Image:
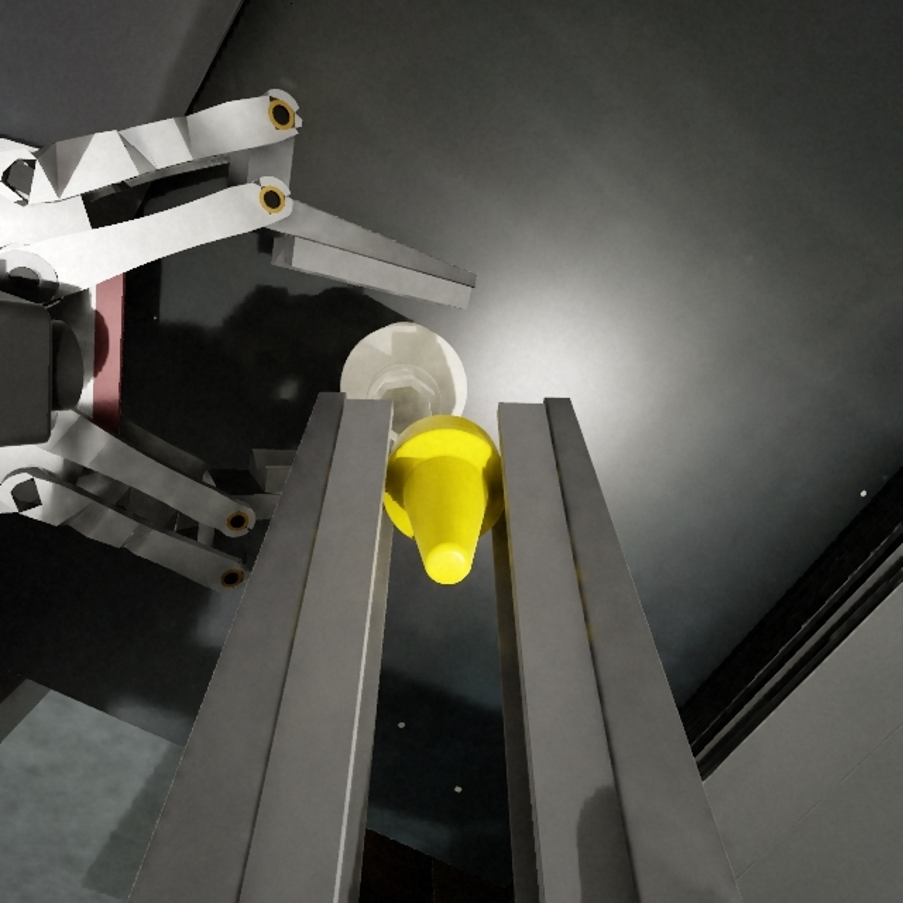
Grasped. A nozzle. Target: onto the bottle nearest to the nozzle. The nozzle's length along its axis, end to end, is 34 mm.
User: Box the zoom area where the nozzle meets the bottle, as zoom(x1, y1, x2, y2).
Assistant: zoom(250, 310, 580, 640)
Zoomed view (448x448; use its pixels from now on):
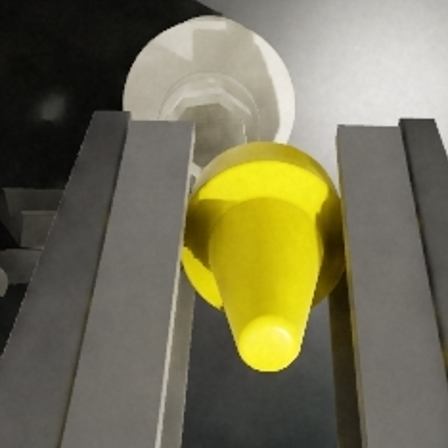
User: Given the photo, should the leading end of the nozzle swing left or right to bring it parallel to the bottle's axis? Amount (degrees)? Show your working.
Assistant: Leading end at (264, 214)
30 mm back along its center line: (268, 324)
If it were straight, that would be at (289, 318)
The difference has a component of 21.2 px left
At about 11.33 px/mm, that's 21.2 / 11.33 = 1.9 mm
Its rear end leans asin(1.9 / 30) = 4° that way, so its leading end points right
Final answer: left, 4 degrees
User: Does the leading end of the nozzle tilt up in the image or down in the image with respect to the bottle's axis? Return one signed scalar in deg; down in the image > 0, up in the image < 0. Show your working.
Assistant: Leading end at (264, 214)
30 mm back along its center line: (268, 324)
If it were straight, that would be at (289, 318)
The difference has a component of 5.5 px down in the image
At about 10.32 px/mm, that's 5.5 / 10.32 = 0.5 mm
Its rear end leans asin(0.5 / 30) = 1° that way, so its leading end points up in the image
Final answer: -1
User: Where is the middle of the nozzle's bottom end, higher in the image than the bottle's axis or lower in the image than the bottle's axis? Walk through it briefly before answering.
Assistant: Leading end at (264, 214), bottle at (208, 141)
Gap along the axis ≈ 19.1 mm
Pushed straight on, it lands at (255, 177)
Its miss has a component of 37.1 px down in the image
Scale that way ≈ 6.19 px/mm
Offset = 37.1 / 6.19 = 6.0 mm
Final answer: lower
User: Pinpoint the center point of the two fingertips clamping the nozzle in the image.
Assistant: (263, 185)
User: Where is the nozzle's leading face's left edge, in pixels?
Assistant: (187, 214)
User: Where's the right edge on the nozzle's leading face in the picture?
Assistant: (339, 213)
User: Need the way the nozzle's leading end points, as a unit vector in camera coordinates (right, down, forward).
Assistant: [-0.03, -0.29, 0.96]
